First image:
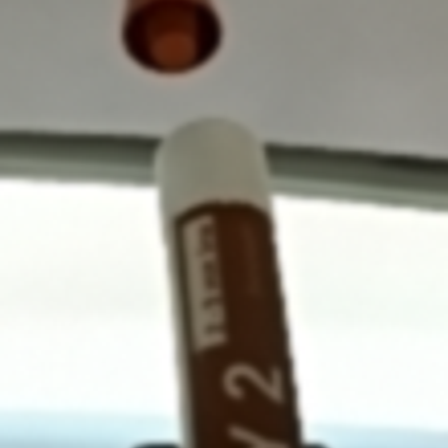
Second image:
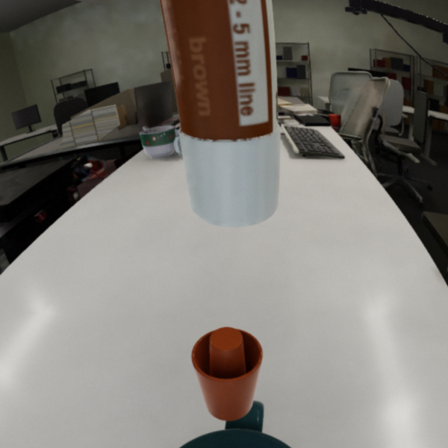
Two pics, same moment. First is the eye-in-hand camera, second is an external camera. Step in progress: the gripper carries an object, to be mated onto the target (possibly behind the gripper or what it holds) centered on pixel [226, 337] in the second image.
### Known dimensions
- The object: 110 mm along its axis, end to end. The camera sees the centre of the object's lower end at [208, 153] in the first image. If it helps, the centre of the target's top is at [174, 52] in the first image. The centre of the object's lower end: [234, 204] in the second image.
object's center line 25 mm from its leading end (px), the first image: [225, 279]
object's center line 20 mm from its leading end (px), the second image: [228, 107]
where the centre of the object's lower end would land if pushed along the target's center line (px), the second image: [239, 326]
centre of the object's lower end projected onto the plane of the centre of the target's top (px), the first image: [192, 34]

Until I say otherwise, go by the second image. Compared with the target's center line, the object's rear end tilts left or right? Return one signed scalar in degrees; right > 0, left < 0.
+1

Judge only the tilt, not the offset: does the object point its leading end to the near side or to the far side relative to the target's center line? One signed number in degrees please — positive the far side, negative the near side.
+8

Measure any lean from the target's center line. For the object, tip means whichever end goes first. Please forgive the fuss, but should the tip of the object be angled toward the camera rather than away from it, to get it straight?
Yes

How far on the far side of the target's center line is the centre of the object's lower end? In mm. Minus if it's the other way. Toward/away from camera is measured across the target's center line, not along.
+4

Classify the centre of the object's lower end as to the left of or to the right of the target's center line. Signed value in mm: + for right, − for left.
+3

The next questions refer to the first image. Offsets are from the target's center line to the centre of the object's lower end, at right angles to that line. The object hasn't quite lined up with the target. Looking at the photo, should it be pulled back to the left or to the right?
It should be pulled back to the left.

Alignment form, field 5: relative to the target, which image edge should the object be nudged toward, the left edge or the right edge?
Left edge
